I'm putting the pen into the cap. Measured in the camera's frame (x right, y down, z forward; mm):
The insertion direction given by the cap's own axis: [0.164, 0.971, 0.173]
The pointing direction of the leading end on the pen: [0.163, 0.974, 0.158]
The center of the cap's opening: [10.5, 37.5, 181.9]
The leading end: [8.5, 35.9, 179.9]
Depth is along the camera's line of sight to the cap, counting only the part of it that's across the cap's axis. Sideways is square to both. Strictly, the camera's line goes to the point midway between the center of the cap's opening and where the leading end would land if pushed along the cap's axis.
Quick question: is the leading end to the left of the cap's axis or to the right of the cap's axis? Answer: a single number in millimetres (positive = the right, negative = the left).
-1.7
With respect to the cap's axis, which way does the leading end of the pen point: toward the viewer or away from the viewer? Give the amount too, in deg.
toward, 1°
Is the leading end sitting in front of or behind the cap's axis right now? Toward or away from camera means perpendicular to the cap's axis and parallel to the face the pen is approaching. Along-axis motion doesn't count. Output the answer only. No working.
in front
